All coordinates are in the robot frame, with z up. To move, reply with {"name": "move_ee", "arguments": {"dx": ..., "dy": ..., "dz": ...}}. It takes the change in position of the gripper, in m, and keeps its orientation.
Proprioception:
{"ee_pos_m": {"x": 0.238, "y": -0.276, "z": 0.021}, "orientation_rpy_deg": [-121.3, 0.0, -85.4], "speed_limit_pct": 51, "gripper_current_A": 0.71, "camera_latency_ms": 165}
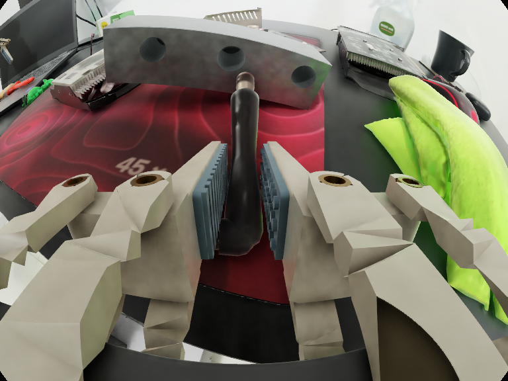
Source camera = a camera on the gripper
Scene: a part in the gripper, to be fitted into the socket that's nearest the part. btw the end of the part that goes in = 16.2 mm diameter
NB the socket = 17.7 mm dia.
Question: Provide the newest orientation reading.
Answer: [-121.3, 0.0, -85.4]
